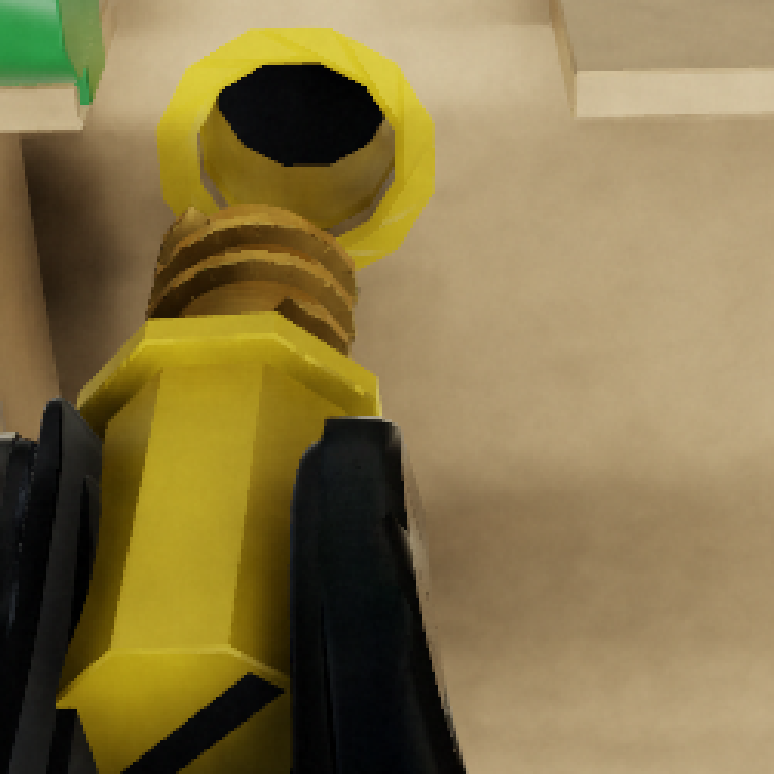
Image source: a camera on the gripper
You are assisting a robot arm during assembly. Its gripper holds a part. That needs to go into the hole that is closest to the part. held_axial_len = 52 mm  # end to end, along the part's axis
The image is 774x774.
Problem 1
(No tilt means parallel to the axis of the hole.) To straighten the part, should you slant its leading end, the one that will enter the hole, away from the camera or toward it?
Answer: away
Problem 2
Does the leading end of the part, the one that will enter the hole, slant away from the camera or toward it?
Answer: toward
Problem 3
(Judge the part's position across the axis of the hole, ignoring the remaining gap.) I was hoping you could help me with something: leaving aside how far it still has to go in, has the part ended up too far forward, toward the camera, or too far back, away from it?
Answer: back
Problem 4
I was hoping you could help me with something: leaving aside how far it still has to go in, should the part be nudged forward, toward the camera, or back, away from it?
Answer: forward
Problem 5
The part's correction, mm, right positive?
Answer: 2.4 mm
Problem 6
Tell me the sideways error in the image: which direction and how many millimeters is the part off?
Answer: Left, 2.4 mm
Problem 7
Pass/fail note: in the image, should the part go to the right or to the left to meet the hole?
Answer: To the right
